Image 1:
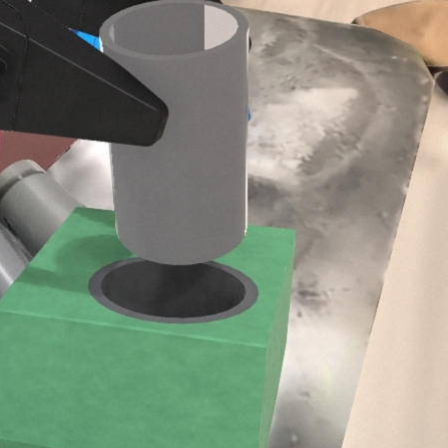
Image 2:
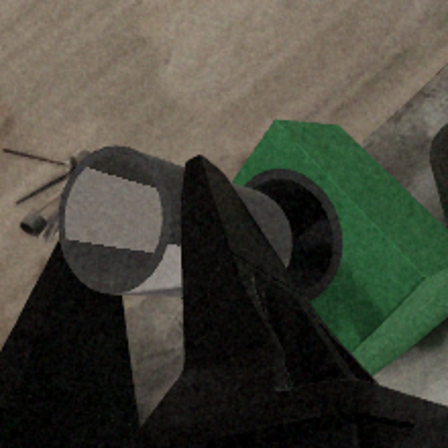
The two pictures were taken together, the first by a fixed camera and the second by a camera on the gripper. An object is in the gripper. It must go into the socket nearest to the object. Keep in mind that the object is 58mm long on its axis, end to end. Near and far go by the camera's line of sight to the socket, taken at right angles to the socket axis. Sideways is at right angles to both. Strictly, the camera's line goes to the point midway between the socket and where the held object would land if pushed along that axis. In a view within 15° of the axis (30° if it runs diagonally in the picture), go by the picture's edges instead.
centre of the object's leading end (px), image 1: (181, 226)
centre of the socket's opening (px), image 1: (172, 286)
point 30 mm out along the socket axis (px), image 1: (177, 182)
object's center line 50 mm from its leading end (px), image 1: (174, 58)
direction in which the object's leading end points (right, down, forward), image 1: [0.10, 0.79, 0.60]
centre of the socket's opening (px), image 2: (281, 237)
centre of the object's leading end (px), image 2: (240, 242)
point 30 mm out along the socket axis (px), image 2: (215, 246)
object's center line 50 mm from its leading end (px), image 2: (132, 223)
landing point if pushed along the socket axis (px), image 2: (276, 237)
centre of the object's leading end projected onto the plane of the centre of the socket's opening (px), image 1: (178, 285)
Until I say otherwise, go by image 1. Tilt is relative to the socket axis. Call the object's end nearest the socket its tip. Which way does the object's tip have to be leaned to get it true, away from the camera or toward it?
Toward
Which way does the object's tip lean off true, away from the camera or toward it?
Away
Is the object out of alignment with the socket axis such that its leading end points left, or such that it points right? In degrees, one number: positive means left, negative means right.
-4
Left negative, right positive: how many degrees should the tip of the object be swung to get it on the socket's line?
-4°
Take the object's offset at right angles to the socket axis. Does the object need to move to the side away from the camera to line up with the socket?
No
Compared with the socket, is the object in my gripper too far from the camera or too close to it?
It's too far from the camera.
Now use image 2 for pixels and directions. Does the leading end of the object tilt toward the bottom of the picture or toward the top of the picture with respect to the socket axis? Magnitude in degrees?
down, 8°
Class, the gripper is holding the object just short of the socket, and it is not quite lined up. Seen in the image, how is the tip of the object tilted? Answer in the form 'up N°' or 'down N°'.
down 8°
